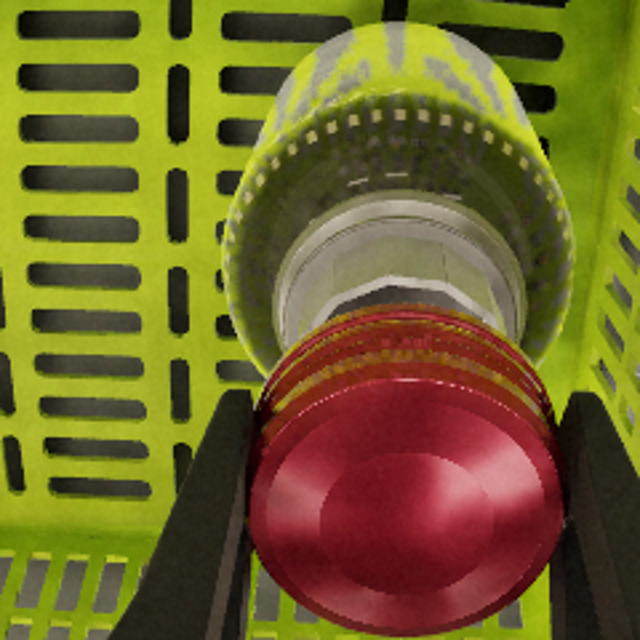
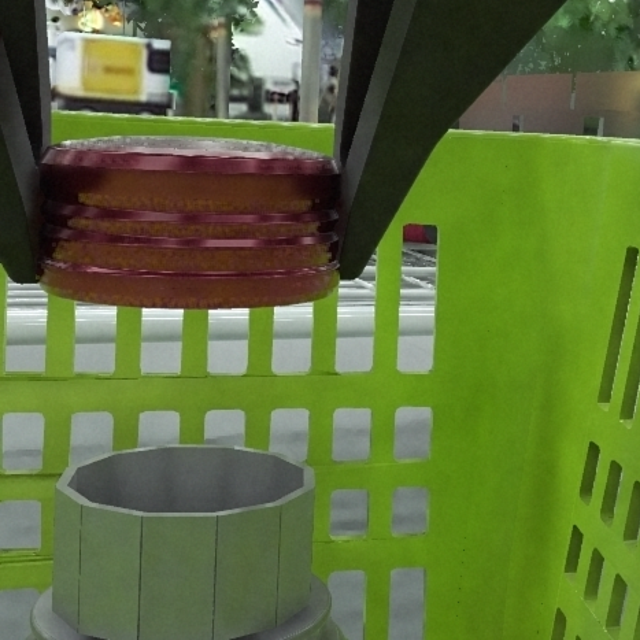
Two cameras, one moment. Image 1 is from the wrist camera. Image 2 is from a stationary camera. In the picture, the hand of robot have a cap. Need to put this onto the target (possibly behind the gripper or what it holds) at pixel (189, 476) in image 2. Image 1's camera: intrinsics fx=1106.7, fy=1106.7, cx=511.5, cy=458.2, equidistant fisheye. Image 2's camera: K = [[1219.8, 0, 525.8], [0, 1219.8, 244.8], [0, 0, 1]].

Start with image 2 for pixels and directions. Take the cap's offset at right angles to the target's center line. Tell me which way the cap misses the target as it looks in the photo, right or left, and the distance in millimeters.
Left, 1 millimeter
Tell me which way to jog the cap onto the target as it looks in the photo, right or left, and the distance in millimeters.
Right, 1 millimeter
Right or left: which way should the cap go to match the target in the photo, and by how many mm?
Right, 1 mm
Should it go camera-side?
Yes.
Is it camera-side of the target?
No.
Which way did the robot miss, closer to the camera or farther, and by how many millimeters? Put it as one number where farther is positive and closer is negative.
+5 mm
